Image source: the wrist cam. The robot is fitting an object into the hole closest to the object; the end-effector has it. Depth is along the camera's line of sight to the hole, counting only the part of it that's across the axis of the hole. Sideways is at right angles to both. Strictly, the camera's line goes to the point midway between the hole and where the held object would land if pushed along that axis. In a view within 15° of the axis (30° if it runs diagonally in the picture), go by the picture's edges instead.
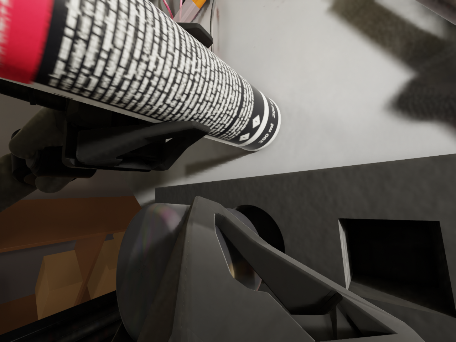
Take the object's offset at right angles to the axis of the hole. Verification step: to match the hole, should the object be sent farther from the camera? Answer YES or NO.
YES

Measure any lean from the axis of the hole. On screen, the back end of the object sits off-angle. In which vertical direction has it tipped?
Up

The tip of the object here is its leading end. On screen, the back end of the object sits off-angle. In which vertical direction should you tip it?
Down

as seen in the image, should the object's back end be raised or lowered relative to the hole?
it should be lowered.
